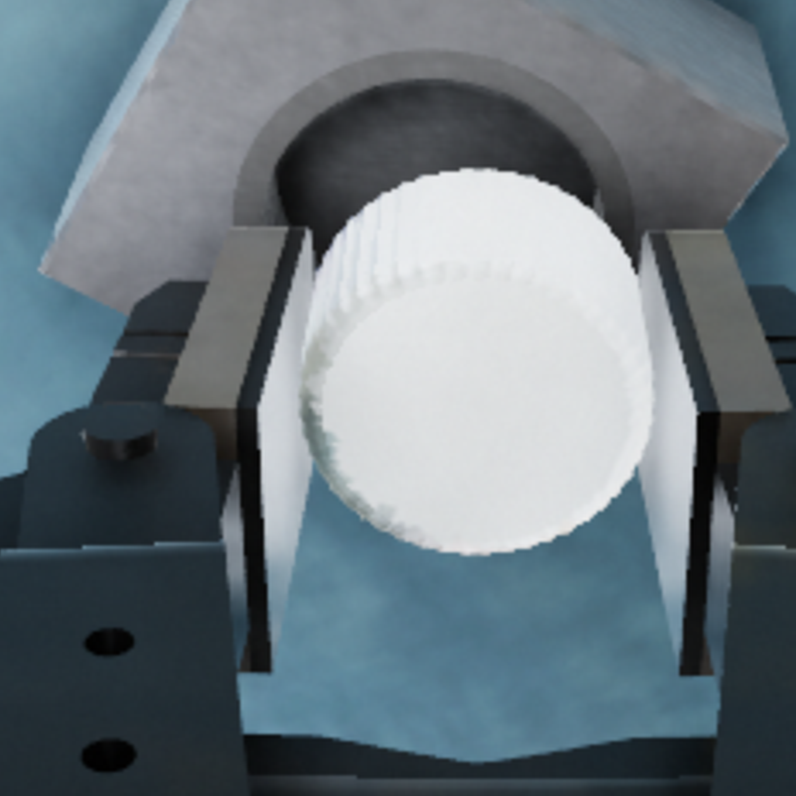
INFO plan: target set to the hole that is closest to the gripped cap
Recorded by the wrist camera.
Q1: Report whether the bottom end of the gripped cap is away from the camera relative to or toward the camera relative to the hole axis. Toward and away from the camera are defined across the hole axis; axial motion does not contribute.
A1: away

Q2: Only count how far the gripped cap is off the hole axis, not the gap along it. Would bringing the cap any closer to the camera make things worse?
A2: No

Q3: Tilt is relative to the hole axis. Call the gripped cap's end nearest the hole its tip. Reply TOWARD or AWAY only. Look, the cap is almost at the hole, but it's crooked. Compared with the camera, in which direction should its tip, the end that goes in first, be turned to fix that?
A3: TOWARD
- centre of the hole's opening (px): [432, 231]
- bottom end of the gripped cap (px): [476, 320]
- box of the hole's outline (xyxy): [262, 79, 602, 368]
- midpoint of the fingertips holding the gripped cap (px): [475, 363]
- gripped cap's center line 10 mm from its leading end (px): [476, 375]
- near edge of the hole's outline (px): [437, 78]
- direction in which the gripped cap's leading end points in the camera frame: [-0.02, -0.33, 0.94]
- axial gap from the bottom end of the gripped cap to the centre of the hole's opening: 4.8 mm
